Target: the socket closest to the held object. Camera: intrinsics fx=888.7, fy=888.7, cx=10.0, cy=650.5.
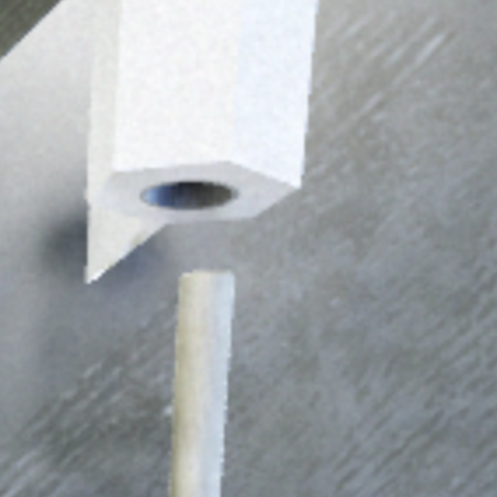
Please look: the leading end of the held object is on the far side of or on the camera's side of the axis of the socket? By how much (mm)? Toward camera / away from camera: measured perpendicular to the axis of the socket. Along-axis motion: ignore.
4.6 mm to the far side

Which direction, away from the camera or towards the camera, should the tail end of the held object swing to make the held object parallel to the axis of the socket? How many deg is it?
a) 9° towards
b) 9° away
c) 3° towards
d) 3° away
a

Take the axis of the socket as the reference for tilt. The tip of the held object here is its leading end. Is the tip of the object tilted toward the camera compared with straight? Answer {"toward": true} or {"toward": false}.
{"toward": true}
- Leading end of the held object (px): (206, 272)
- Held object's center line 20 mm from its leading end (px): (199, 402)
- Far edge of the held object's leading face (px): (206, 274)
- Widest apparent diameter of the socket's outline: 87 px
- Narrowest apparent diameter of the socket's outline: 26 px
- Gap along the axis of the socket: 10.2 mm
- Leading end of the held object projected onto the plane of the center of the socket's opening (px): (211, 204)
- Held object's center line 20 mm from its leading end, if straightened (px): (197, 402)
